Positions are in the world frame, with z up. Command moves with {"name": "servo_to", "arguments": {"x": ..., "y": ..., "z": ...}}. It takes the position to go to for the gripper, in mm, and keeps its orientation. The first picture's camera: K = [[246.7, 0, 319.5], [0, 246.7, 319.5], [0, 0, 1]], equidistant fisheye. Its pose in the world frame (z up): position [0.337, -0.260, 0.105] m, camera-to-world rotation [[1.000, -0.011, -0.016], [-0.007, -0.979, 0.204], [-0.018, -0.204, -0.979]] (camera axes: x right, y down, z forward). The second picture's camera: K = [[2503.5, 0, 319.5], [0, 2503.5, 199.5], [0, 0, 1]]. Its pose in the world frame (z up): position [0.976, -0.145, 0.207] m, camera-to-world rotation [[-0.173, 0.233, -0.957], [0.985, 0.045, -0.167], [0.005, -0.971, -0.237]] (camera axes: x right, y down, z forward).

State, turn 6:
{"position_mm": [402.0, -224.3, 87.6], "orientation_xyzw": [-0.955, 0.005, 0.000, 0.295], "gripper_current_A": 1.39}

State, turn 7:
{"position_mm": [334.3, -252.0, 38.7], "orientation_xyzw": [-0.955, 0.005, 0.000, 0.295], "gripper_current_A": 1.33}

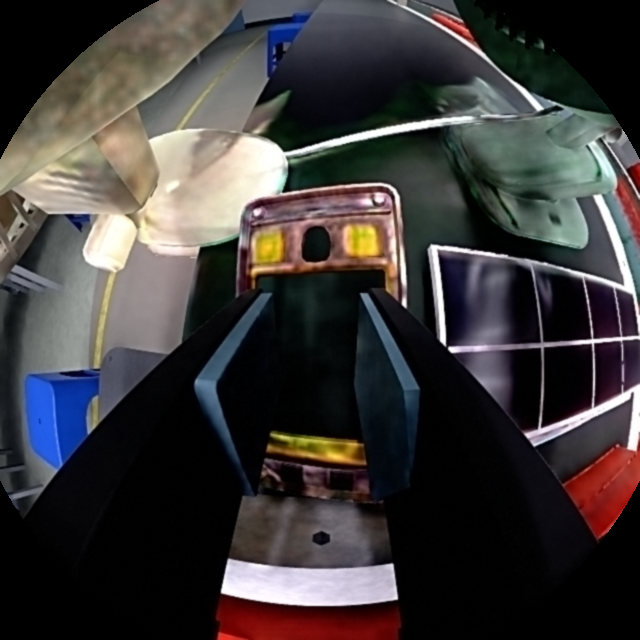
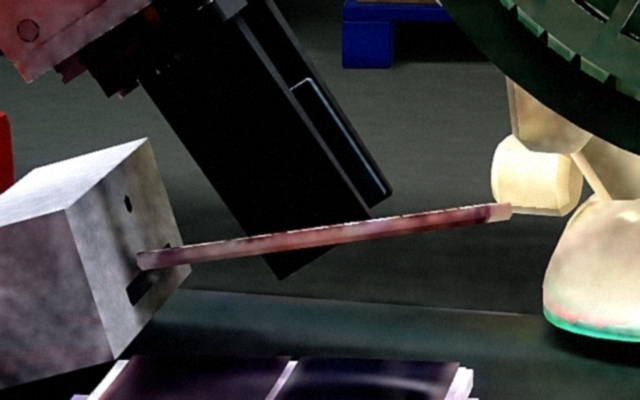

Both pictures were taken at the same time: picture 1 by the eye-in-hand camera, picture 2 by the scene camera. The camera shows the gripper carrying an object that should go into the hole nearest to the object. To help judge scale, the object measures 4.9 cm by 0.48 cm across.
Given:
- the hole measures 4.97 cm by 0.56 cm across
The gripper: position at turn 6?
[402.0, -224.3, 87.6]
